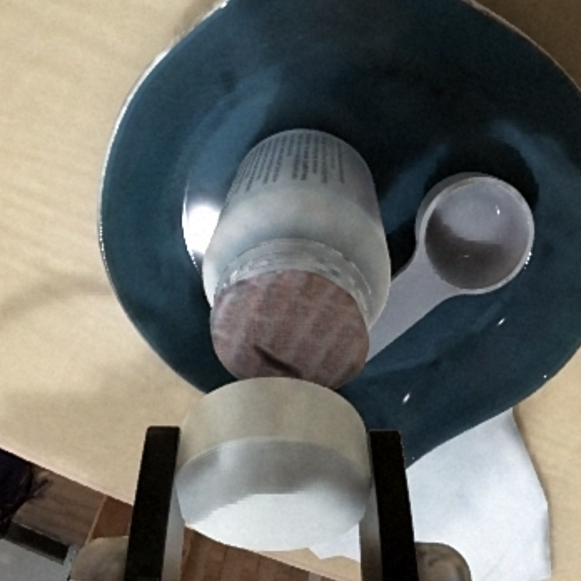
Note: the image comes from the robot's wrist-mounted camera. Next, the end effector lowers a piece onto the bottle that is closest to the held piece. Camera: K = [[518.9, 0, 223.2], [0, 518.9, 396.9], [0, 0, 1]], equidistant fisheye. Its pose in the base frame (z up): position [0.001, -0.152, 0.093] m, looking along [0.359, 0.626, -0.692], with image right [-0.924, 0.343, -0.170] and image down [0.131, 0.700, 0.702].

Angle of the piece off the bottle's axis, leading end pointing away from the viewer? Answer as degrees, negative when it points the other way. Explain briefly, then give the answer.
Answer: If it were straight, the piece would be seen about 50° from end-on
It's seen about 50° from end-on
Its back end leans 50 - 50 = 0°
Answer: 0
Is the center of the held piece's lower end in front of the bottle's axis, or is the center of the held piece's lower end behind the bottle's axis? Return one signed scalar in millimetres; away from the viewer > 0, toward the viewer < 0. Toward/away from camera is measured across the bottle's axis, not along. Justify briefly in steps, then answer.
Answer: Leading end at (273, 445), bottle at (290, 339)
Gap along the axis ≈ 13.8 mm
Pushed straight on, it lands at (278, 403)
Its miss has a component of 65.3 px away from the viewer
Scale that way ≈ 3.08 px/mm
Offset = 65.3 / 3.08 = 21.2 mm
Answer: 21.2
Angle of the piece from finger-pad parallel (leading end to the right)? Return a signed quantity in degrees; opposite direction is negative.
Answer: 0
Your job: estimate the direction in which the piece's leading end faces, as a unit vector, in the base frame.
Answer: [0.09, -0.02, -1.00]
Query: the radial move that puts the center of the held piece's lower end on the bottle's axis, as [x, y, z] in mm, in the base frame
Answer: [-8.4, -19.5, 0.0]
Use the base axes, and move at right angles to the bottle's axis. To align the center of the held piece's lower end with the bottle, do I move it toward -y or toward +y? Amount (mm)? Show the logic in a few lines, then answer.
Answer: Move to the right ≈ 0.8 mm, along [-0.93, 0.36, 0.00]
Move away from the viewer ≈ -21.2 mm, along [0.36, 0.93, 0.00]
y: 0.8 × 0.36 + -21.2 × 0.93 = -19.4 mm
Answer: -y, 19.4 mm
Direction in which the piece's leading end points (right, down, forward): [0.07, -0.70, 0.71]
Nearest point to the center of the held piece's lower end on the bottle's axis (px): (285, 380)
